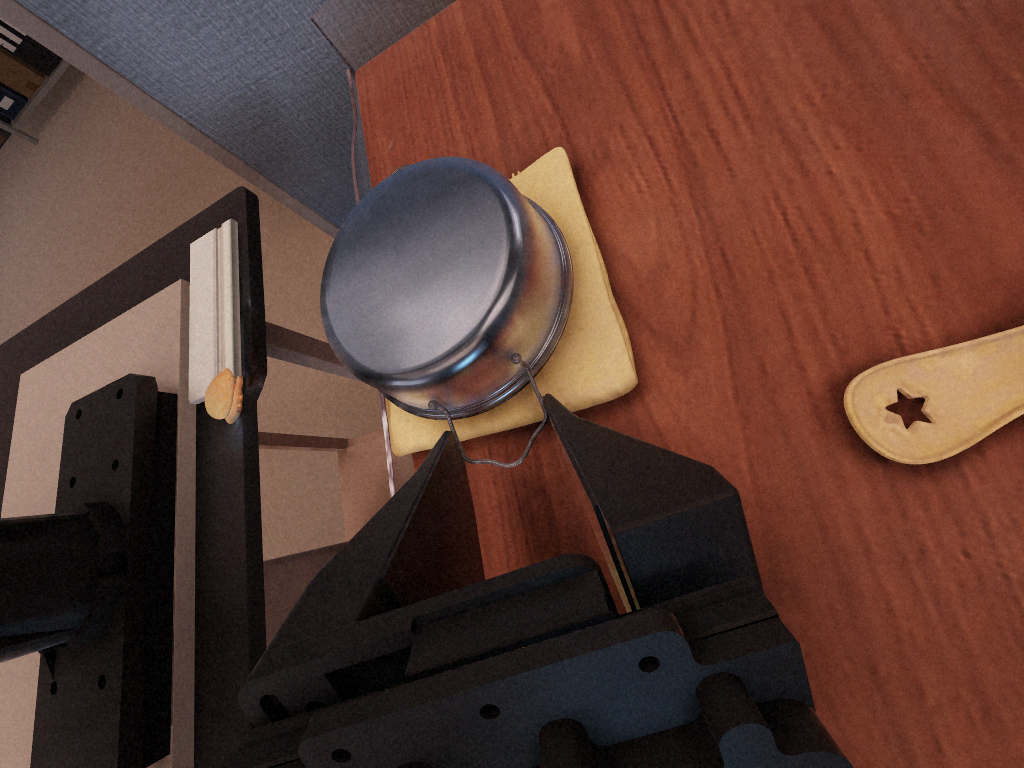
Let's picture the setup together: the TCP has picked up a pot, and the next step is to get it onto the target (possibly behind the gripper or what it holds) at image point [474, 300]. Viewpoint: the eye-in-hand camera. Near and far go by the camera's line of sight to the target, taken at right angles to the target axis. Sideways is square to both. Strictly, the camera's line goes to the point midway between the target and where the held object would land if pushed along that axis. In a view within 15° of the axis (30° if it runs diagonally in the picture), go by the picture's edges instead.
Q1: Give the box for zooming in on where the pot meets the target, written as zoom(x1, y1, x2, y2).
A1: zoom(270, 0, 880, 610)
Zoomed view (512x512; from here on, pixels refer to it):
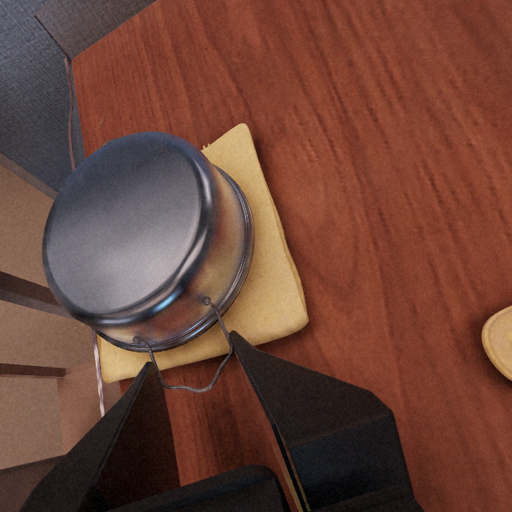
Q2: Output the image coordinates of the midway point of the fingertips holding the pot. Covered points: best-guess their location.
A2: [195, 358]
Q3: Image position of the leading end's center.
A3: [155, 251]
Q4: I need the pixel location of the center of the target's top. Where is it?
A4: [171, 252]
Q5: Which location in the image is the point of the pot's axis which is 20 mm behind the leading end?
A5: [132, 233]
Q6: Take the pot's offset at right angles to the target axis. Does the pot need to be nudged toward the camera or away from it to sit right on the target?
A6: Toward it
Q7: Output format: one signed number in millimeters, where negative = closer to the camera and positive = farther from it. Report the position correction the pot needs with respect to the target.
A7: -6.1
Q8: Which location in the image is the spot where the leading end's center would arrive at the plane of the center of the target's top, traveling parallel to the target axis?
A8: [157, 253]
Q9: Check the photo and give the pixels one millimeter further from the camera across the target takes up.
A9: 1.7
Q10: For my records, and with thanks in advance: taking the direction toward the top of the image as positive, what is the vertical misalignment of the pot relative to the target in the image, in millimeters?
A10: -4.6 mm
